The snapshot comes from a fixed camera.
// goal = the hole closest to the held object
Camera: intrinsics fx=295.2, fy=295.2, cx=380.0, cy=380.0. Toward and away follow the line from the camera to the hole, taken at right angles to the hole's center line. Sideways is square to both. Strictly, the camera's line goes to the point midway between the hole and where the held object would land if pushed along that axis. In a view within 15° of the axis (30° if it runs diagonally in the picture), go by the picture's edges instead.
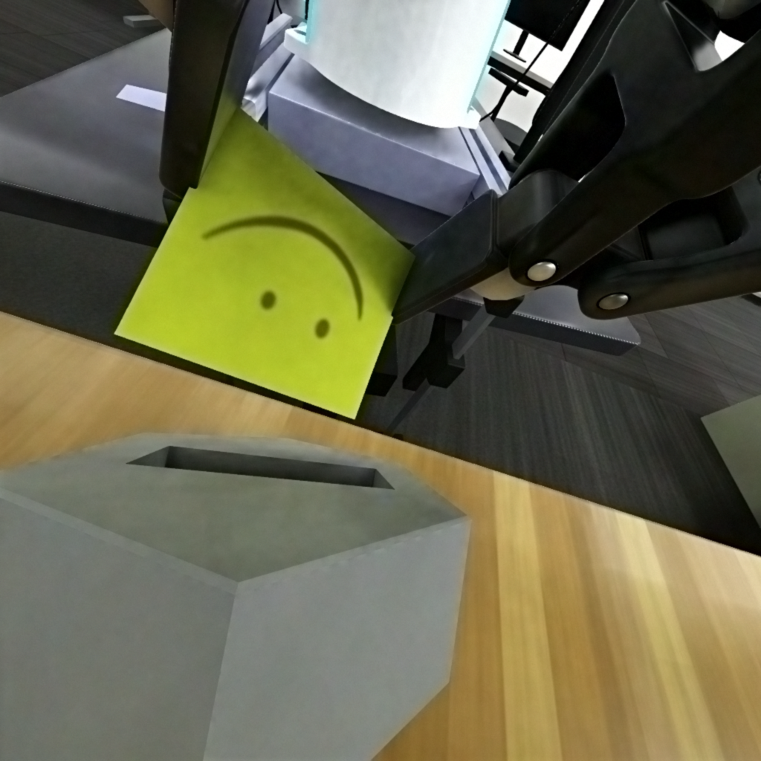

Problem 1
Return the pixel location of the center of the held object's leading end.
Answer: x=252, y=383
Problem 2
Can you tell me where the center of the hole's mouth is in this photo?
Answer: x=277, y=466
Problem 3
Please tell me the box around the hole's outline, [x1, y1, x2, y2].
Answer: [125, 445, 394, 489]
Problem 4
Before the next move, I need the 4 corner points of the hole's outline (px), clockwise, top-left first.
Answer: x=125, y=463, x=168, y=445, x=375, y=468, x=394, y=489
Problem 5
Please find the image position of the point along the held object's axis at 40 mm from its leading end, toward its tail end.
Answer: x=313, y=242
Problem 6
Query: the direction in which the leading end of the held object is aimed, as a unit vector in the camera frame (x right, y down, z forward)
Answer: [-0.33, 0.93, -0.15]
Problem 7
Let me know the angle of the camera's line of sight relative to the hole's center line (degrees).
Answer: 76 degrees
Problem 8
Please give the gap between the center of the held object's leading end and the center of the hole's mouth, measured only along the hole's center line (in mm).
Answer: 18.9 mm
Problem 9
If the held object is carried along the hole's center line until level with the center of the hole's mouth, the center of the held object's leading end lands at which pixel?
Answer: x=237, y=461
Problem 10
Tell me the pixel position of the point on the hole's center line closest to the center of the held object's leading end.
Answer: x=292, y=389
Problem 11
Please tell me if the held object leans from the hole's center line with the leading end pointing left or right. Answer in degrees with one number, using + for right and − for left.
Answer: -11
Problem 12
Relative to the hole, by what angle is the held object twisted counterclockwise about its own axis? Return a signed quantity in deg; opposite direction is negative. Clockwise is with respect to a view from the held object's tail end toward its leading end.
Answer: 20
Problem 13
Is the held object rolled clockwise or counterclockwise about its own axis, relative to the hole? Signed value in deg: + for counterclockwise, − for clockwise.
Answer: 20
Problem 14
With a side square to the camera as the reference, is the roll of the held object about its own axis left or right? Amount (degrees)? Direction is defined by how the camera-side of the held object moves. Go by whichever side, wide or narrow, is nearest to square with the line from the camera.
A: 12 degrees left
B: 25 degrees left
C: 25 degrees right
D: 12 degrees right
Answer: D
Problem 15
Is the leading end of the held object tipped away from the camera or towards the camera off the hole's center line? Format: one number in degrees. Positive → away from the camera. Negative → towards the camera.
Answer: -1
